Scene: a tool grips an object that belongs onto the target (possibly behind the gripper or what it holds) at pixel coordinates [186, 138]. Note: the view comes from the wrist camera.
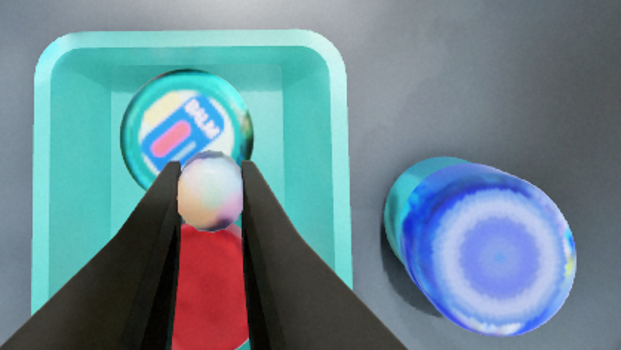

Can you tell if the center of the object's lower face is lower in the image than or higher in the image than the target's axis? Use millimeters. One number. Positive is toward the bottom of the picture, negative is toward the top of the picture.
11.1

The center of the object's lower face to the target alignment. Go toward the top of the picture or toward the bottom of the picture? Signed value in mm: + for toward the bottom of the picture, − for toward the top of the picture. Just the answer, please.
-11.1

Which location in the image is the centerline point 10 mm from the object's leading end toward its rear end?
(210, 195)

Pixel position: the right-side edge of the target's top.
(253, 138)

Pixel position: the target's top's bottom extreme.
(185, 207)

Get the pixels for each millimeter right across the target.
3.8

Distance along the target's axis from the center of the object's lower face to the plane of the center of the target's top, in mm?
Unclear when looking along the axis: about 0 to 6 mm. A side view would settle it.

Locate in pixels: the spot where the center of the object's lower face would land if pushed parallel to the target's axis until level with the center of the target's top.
(211, 181)

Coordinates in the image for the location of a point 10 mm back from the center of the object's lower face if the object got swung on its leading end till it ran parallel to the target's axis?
(210, 194)
